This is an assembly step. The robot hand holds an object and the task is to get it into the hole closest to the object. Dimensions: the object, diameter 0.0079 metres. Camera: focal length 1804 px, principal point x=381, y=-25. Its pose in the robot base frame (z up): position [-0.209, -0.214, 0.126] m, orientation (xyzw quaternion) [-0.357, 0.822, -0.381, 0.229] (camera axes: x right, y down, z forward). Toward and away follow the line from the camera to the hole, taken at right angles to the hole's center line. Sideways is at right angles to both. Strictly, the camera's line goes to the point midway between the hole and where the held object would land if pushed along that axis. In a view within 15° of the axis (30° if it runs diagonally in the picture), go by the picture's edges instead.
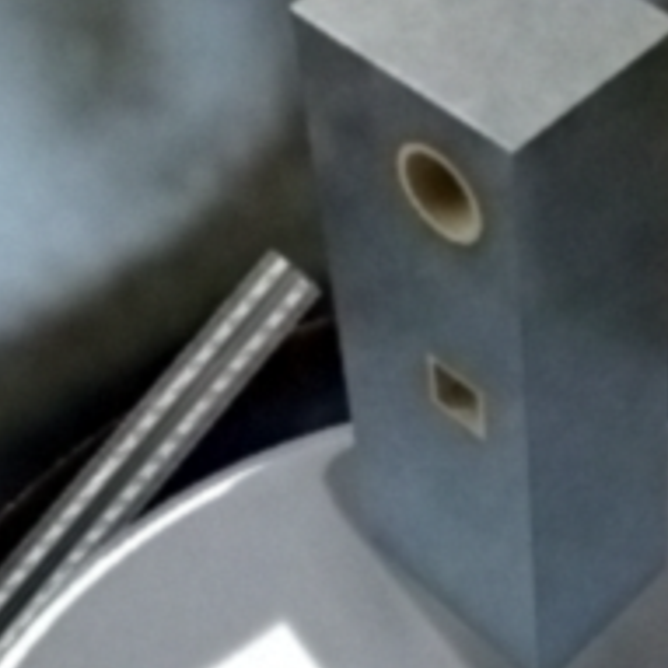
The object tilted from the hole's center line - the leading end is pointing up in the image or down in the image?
Up

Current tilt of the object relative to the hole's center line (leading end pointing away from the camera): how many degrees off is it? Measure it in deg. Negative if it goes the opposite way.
-18

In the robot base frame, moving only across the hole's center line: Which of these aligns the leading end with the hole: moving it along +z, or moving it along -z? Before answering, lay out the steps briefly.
Move down in the image ≈ 2.9 mm, along [-0.78, -0.04, -0.62]
Move farther from the camera ≈ -6.7 mm, along [0.62, 0.04, -0.78]
z: 2.9 × -0.62 + -6.7 × -0.78 = 3.4 mm
Final answer: +z

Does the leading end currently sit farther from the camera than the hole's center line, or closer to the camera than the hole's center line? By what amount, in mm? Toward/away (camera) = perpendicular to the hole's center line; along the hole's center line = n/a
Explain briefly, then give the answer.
Leading end at x=296, y=270, hole at x=438, y=193
Gap along the axis ≈ 18.0 mm
Pushed straight in, it lands at x=404, y=189
Its miss has a component of 25.0 px farther from the camera
Scale that way ≈ 3.71 px/mm
Offset = 25.0 / 3.71 = 6.7 mm
Final answer: 6.7 mm farther

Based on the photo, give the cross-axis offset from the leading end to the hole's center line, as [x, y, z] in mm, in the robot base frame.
[-6.5, -0.4, 3.4]

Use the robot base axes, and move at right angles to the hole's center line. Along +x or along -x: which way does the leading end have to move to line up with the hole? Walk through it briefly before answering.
Move down in the image ≈ 2.9 mm, along [-0.78, -0.04, -0.62]
Move farther from the camera ≈ -6.7 mm, along [0.62, 0.04, -0.78]
x: 2.9 × -0.78 + -6.7 × 0.62 = -6.4 mm
Final answer: -x

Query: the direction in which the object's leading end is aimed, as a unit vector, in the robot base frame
[0.05, -0.93, 0.37]
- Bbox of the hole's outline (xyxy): [404, 151, 474, 235]
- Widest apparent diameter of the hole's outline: 99 px
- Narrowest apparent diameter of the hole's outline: 45 px
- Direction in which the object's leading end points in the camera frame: [0.64, -0.73, 0.23]
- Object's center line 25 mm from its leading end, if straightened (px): x=129, y=394
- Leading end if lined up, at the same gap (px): x=328, y=276
